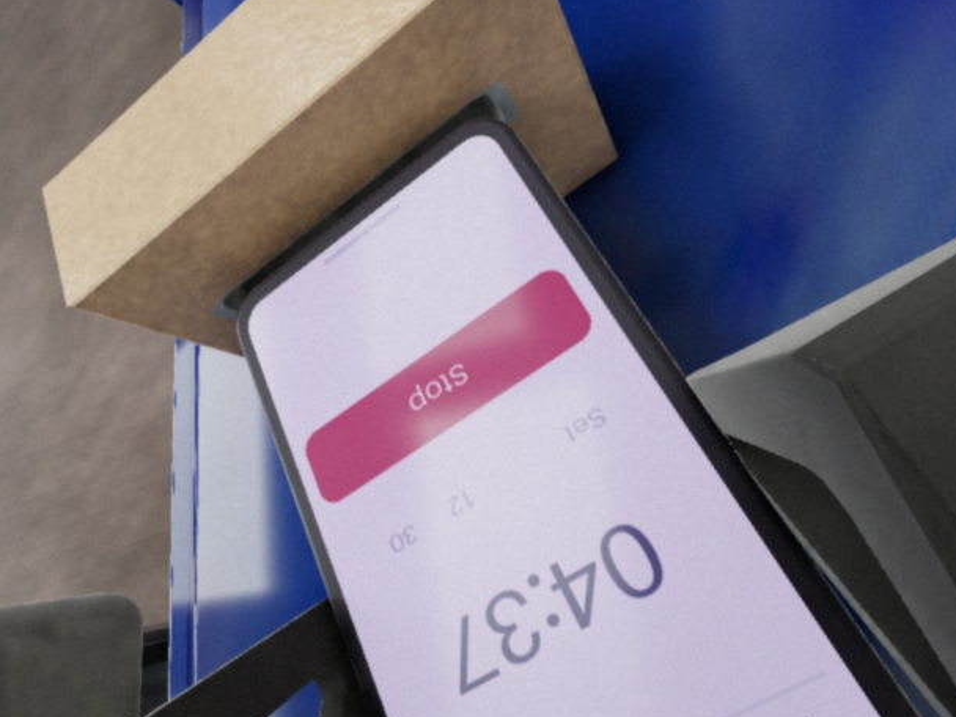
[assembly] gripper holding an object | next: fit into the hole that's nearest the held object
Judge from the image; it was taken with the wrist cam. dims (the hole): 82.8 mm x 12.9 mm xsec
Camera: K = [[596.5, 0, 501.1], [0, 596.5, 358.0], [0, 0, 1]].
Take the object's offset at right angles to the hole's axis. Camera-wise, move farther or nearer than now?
Farther
